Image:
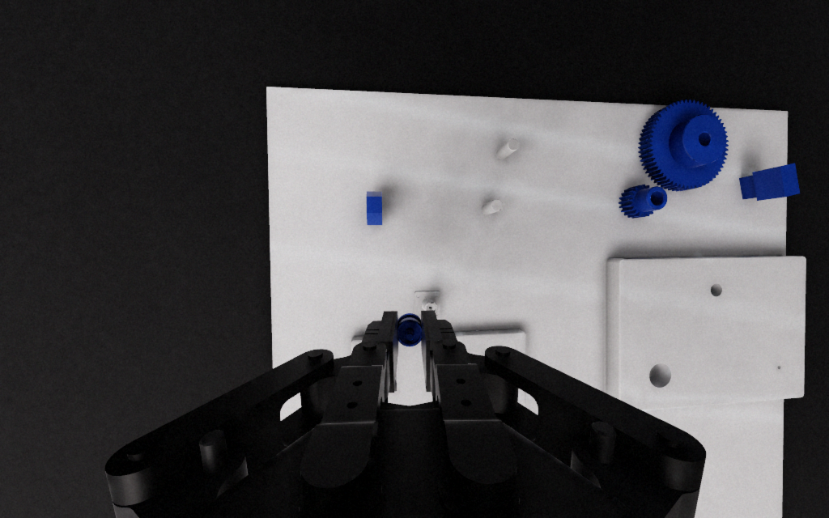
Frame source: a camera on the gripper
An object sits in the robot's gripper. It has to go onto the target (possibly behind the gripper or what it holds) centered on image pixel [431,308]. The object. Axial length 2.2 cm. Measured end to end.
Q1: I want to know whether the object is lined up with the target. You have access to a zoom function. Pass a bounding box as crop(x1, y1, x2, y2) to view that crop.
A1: crop(360, 270, 460, 370)
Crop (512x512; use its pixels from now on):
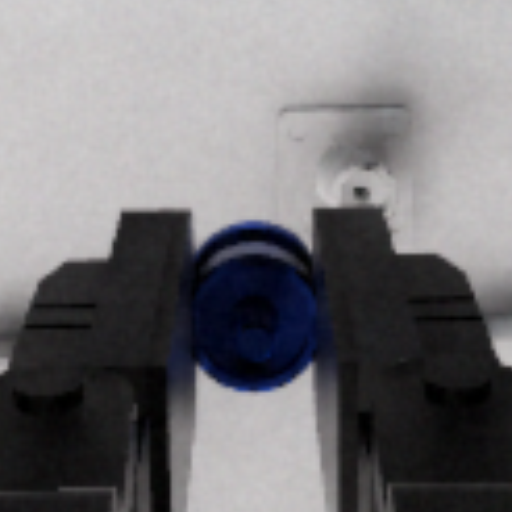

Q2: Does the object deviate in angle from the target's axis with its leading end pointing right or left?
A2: Right

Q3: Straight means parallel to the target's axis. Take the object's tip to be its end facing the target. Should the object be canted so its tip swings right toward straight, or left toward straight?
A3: Left

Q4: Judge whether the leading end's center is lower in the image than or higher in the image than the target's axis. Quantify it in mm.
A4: 4.0 mm lower

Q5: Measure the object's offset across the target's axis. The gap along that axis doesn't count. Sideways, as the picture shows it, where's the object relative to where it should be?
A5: Too far left

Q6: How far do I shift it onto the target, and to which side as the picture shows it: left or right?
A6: 16.5 mm to the right

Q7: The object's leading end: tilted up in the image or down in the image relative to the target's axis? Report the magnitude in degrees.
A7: 1° down

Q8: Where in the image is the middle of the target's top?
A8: (365, 196)

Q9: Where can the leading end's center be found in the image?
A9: (253, 288)

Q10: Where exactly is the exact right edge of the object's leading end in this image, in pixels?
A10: (322, 288)

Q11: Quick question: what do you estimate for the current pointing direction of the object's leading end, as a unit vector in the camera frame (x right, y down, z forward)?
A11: [-0.02, -0.01, 1.00]

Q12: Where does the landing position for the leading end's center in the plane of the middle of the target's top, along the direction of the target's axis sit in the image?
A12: (229, 233)

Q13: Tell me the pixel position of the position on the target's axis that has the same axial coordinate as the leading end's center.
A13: (412, 245)
